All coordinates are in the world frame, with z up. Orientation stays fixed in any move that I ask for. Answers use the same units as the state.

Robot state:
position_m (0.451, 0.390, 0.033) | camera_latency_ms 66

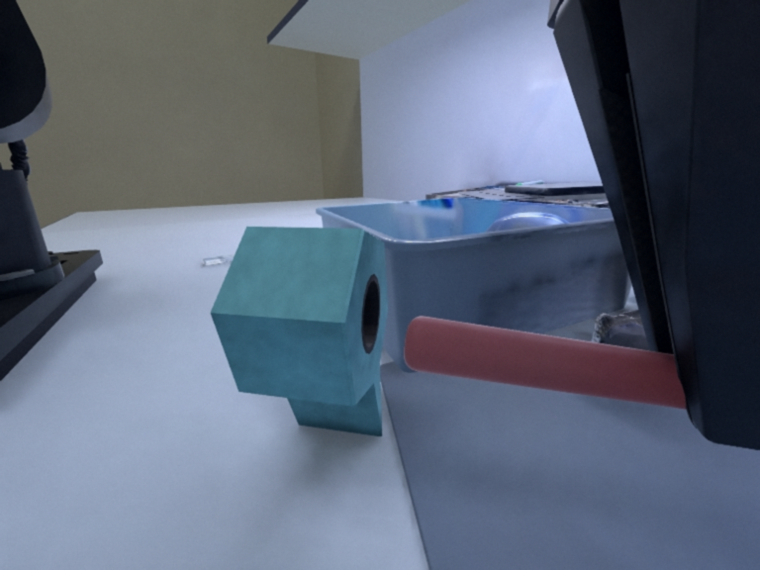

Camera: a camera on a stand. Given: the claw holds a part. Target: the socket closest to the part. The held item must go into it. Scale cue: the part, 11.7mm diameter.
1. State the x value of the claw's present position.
0.451 m
